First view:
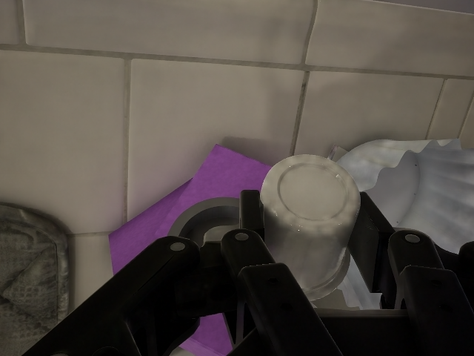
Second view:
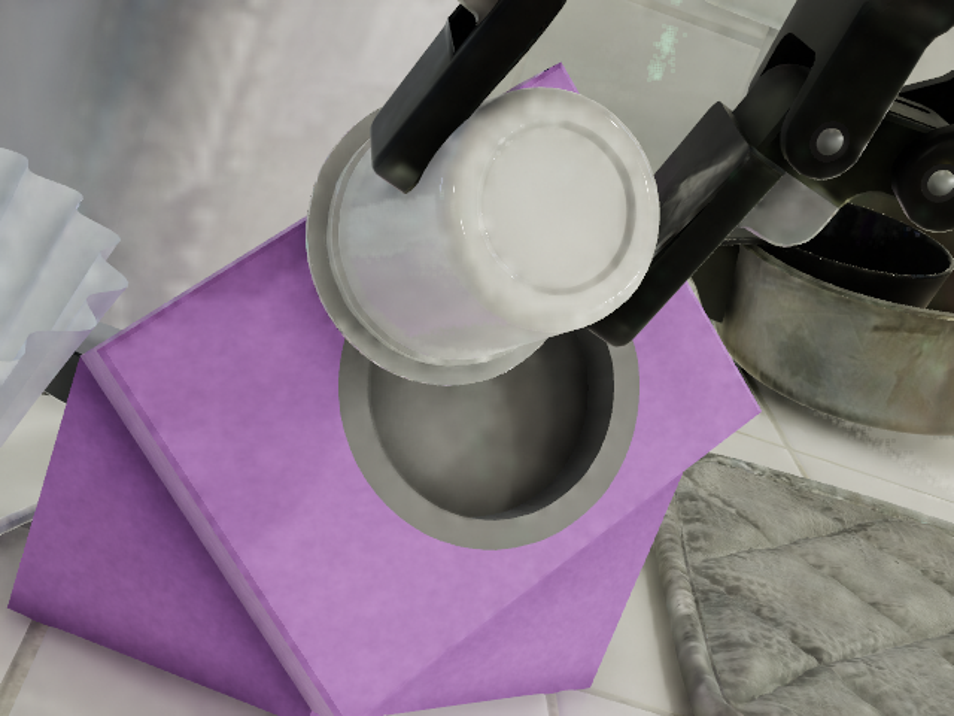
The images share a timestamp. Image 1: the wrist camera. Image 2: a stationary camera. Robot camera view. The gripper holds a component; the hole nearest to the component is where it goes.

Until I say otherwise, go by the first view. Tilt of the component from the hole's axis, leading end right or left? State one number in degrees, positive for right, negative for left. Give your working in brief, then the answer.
Leading end at (293, 247)
30 mm back along its center line: (305, 212)
If it were straight, that would be at (306, 212)
The difference has a component of 1.1 px left
At about 2.63 px/mm, that's 1.1 / 2.63 = 0.4 mm
Its rear end leans asin(0.4 / 30) = 1° that way, so its leading end points right
Answer: 1
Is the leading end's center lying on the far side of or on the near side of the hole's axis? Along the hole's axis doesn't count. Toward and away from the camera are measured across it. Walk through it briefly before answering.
The first view: leading end at (293, 247), hole at (226, 248)
The second view: leading end at (445, 240), hole at (494, 386)
Let g be the gap along the axis, d the offset away from the first view's camera, and s the offset to the right in the first view
s ≈ 30.4 mm
In the first view it looks 3.0 mm out along the axis: 0.45 g + 0.88 d - 0.14 s = 3.0
In the second view it looks -6.7 mm out along the axis: 0.38 g - 0.69 d - 0.62 s = -6.7
Solving: g = 24.3 mm, d = -4.2 mm
Answer: near side
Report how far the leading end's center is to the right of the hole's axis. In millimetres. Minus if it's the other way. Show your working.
Leading end at (293, 247), hole at (226, 248)
Gap along the axis ≈ 24.3 mm
Pushed straight in, it lands at (285, 270)
Its miss has a component of 62.0 px right
Scale that way ≈ 2.04 px/mm
Offset = 62.0 / 2.04 = 30.4 mm
Answer: 30.4
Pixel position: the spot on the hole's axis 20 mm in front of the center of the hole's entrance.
(228, 228)
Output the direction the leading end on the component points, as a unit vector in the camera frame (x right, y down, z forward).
[-0.05, 0.59, 0.81]
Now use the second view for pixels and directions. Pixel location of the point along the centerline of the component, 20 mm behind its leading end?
(490, 226)
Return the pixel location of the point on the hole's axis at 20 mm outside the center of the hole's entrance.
(537, 383)
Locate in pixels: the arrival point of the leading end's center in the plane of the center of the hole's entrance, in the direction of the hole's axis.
(399, 254)
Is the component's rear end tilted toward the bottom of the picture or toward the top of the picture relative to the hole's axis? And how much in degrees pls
1° down
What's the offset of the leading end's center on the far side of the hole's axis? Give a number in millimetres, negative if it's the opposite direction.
-13.9
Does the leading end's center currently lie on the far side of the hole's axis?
no
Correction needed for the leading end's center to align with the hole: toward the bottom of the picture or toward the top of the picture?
down
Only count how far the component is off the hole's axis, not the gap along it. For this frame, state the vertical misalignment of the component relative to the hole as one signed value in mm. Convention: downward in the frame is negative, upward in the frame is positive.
+27.4 mm
